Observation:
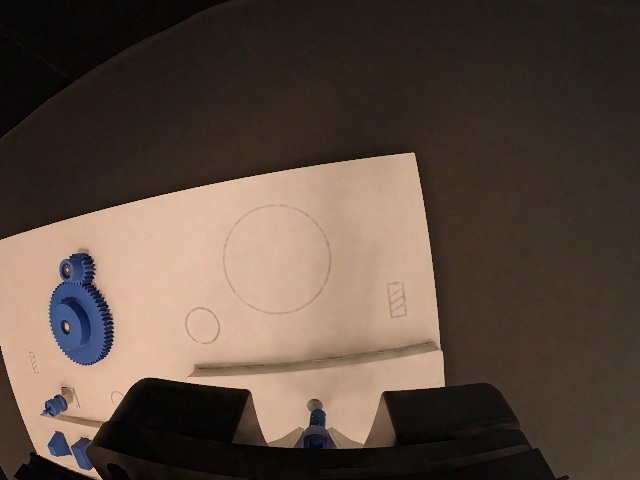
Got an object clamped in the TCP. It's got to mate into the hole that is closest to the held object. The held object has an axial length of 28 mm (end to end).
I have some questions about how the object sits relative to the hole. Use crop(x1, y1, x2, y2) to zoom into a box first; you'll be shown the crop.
crop(250, 360, 350, 460)
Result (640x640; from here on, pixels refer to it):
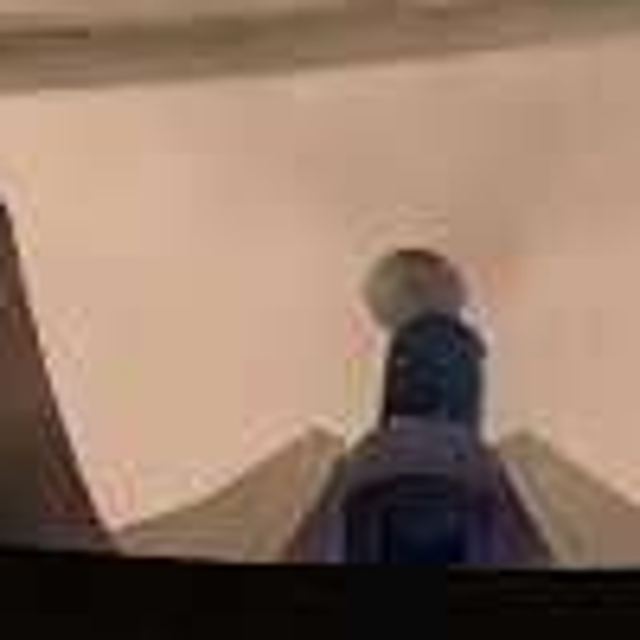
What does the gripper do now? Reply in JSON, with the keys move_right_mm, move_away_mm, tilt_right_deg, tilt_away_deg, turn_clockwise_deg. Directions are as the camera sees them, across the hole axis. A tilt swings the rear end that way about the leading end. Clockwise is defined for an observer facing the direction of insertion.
{"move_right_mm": -2.7, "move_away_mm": -0.5, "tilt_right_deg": 0, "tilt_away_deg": -1, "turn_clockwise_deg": 0}
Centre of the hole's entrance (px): [413, 293]
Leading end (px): [436, 350]
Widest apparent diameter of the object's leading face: 99 px
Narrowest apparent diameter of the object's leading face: 80 px
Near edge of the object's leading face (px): [442, 309]
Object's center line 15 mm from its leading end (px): [426, 444]
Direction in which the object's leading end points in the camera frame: [0.05, -0.02, 1.00]
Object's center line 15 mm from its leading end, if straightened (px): [424, 441]
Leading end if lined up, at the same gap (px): [406, 341]
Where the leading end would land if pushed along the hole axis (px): [442, 302]
